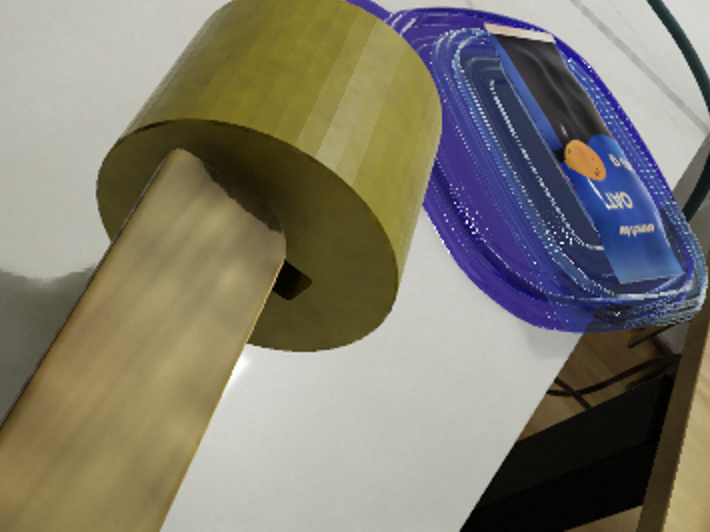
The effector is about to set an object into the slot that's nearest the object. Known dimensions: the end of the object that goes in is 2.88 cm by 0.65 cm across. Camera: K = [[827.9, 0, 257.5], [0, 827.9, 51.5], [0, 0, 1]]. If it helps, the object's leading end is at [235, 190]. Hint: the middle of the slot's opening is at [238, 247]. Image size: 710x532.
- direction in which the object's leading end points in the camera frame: [0.34, -0.51, 0.79]
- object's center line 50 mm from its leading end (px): [109, 412]
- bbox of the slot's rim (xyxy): [163, 189, 315, 302]
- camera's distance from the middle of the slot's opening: 17.8 cm
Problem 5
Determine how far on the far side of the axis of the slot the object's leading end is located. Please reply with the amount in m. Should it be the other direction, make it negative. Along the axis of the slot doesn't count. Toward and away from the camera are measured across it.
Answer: -0.0188
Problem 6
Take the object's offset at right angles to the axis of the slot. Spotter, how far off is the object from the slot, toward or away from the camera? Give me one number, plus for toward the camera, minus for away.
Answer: +18.8 mm
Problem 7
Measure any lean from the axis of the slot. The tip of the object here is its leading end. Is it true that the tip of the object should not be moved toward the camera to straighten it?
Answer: No
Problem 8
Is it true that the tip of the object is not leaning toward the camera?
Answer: Yes
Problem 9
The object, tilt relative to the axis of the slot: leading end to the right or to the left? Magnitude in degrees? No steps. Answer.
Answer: right, 1°
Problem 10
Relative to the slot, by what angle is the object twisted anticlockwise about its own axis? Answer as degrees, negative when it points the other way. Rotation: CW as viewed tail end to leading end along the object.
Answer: -1
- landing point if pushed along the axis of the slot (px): [240, 181]
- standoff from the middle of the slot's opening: 0.0027 m
